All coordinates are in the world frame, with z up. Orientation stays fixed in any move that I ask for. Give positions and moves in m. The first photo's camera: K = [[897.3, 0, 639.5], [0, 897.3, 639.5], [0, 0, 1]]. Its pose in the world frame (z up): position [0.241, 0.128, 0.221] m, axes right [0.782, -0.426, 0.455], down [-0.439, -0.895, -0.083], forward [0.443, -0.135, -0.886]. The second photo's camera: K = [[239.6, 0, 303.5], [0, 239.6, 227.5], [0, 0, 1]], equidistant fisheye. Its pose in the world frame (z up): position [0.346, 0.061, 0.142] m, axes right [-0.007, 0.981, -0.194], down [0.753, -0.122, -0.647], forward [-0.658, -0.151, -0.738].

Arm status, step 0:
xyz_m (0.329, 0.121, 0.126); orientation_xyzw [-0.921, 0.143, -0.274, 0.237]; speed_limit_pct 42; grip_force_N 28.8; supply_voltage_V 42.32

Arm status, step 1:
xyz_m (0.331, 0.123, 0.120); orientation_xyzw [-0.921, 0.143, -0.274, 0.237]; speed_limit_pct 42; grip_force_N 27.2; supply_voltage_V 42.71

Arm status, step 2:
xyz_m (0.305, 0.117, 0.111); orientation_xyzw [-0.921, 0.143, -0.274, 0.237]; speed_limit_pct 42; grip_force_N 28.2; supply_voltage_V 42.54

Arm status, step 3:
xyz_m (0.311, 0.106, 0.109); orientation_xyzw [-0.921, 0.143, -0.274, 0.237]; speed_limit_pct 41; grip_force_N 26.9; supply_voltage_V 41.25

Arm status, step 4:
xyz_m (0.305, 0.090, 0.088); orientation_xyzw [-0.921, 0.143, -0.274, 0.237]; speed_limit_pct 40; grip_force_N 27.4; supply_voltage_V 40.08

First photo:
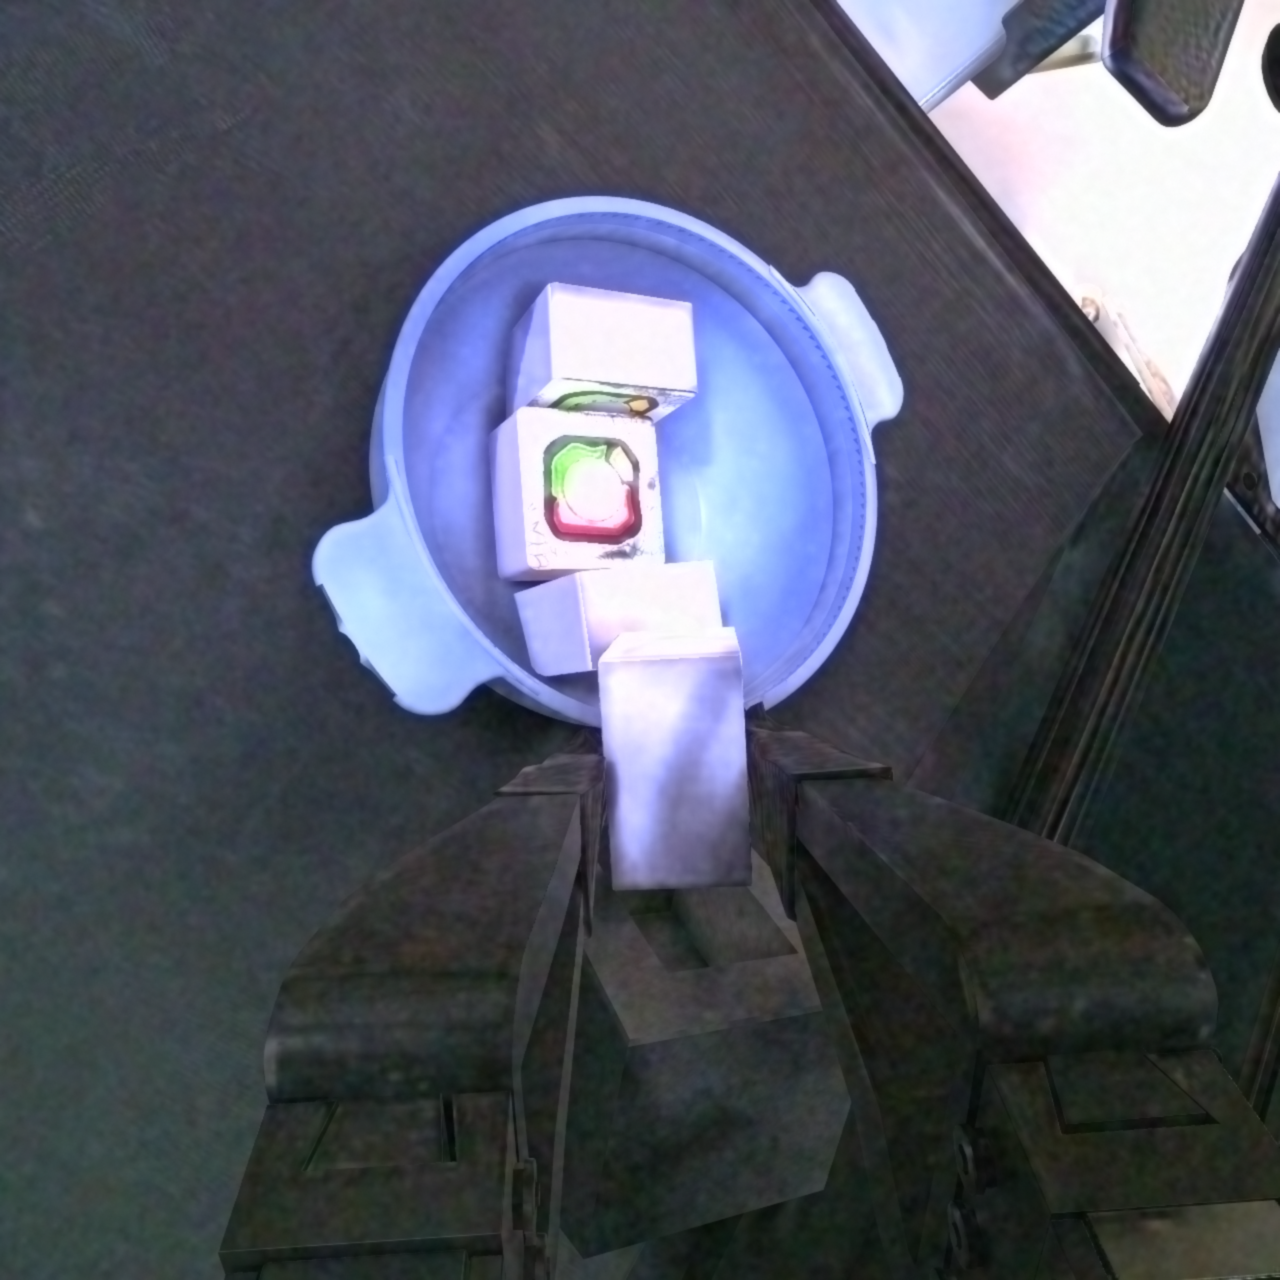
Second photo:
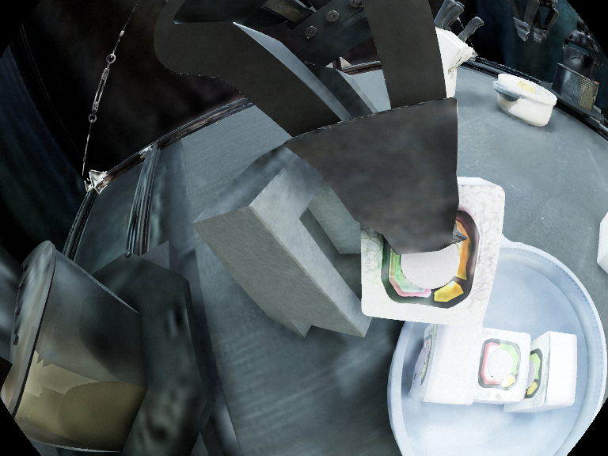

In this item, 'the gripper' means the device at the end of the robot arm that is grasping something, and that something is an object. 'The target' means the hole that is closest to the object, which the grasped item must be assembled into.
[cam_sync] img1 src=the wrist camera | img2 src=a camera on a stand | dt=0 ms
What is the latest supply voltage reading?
40.08 V
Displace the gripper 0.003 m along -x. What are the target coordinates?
(0.302, 0.090, 0.088)
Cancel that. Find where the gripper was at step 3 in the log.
(0.311, 0.106, 0.109)
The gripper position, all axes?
(0.305, 0.090, 0.088)
